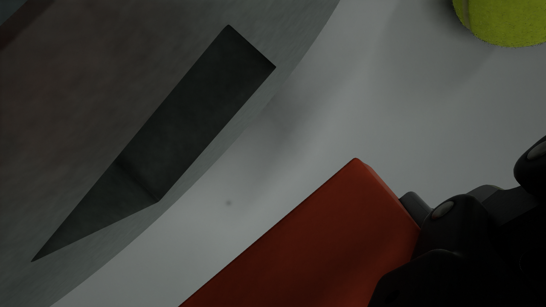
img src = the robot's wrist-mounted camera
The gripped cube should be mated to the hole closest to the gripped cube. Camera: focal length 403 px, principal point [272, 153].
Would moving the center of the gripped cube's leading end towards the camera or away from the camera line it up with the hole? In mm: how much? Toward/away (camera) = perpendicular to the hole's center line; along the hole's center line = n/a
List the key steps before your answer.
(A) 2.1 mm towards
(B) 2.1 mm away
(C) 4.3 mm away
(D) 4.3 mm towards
Leading end at [282, 231], hole at [181, 142]
Gap along the axis ≈ 38.4 mm
Pushed straight in, it lands at [187, 141]
Its miss has a component of 3.4 px away from the camera
Scale that way ≈ 0.79 px/mm
Offset = 3.4 / 0.79 = 4.3 mm
Answer: D

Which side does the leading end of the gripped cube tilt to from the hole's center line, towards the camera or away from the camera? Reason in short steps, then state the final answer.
If it were straight, the gripped cube would be seen about 96° from end-on
It's seen about 86° from end-on
Its tail end leans 96 - 86 = 10° towards the camera, so its leading end points away from the camera
Answer: Away

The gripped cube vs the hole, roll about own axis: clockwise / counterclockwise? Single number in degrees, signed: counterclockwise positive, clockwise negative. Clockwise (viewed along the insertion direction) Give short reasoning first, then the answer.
Across its leading end, its midline runs from [207, 294] to [364, 162]
Matched to the hole, that would run from [207, 294] to [364, 162]
So it's rolled about 0°
Answer: 0

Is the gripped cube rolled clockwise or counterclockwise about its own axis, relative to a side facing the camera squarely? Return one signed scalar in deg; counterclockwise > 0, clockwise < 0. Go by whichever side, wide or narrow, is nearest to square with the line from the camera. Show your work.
Across its leading end, its midline runs from [207, 294] to [364, 162]
Square to the camera, that would run from [197, 299] to [363, 165]
So it's rolled about 16° counterclockwise
Answer: +16

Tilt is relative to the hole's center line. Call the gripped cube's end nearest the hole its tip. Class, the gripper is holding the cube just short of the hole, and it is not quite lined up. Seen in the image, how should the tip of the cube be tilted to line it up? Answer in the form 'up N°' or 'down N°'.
down 9°

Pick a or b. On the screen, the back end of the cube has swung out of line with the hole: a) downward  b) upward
a
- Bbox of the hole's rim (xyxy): [28, 23, 276, 264]
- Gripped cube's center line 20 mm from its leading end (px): [326, 288]
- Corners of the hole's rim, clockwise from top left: [227, 23], [276, 67], [159, 201], [28, 264]
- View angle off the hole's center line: 77°
